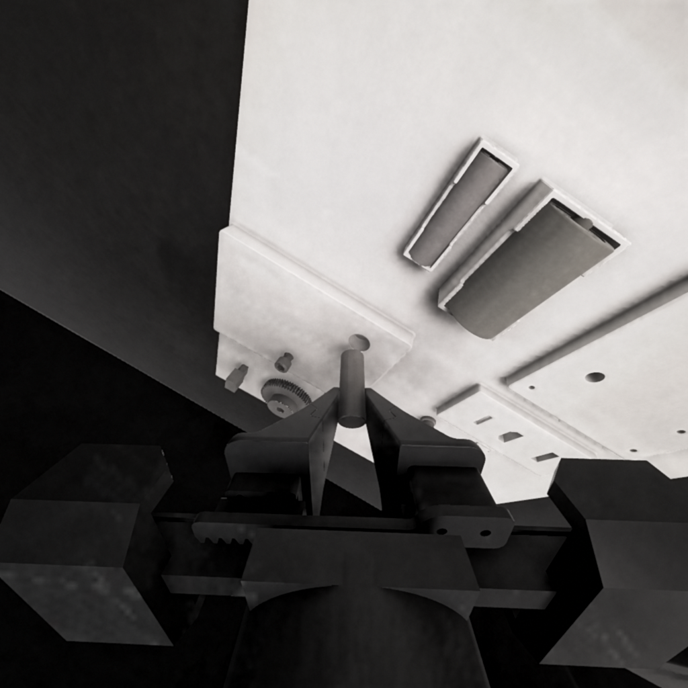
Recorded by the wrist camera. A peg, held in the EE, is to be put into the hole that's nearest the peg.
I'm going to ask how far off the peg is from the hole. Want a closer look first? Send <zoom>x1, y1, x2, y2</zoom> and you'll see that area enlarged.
<zoom>270, 290, 410, 430</zoom>
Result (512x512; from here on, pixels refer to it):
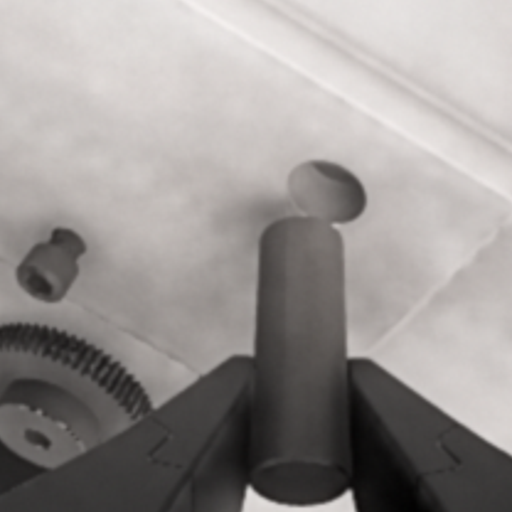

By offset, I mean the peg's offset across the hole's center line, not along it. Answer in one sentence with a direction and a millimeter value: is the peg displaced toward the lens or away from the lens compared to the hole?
It is displaced 2 mm toward the lens.

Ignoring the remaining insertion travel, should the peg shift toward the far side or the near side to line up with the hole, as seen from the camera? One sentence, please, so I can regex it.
It should shift toward the far side.

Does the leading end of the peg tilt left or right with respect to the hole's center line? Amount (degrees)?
17 degrees left

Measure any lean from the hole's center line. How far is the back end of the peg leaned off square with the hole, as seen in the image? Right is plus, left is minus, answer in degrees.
17°

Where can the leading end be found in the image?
(301, 242)

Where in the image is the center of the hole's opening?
(325, 193)

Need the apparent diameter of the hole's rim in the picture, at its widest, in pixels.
82

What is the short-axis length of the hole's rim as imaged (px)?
59

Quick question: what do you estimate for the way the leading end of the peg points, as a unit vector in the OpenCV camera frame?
[0.03, -0.72, 0.69]

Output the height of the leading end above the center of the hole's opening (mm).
17

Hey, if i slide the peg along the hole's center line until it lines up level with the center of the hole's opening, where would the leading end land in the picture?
(326, 184)
